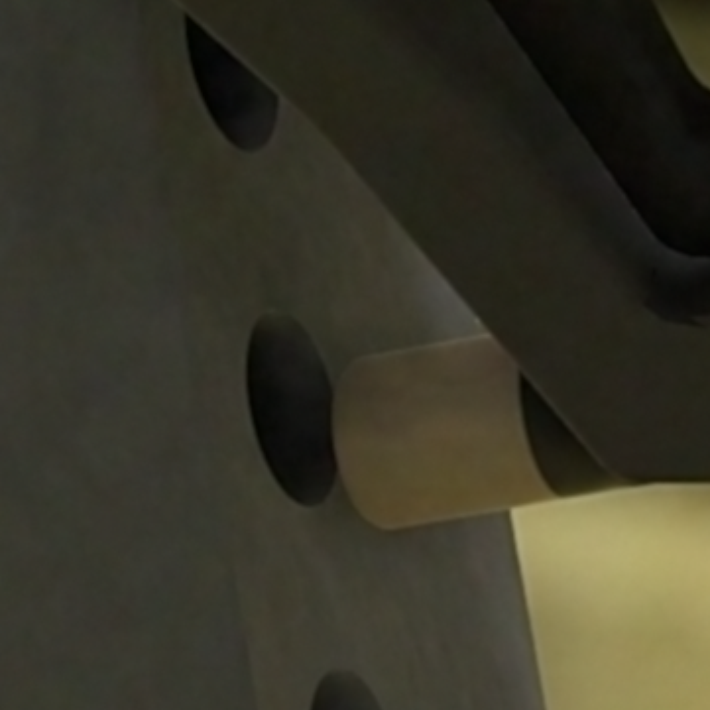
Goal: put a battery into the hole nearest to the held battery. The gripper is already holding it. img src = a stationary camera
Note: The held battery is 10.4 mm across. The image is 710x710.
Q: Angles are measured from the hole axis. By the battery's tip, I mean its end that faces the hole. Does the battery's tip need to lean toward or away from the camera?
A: It needs to lean away from the camera.
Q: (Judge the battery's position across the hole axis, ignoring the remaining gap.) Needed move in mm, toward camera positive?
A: 1.9 mm
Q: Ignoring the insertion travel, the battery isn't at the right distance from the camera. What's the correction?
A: Bring it closer to the camera.
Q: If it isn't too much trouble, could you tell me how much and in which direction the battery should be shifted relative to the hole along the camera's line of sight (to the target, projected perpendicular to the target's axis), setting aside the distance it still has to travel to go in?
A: 1.9 mm toward the camera
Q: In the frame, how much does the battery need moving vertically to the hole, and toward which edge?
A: 3.0 mm, toward the top edge
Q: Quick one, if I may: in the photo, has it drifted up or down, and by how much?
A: Down, 3.0 mm
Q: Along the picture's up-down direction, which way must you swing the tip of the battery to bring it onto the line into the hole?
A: Downward
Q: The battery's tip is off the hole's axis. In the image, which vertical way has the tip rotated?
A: Up
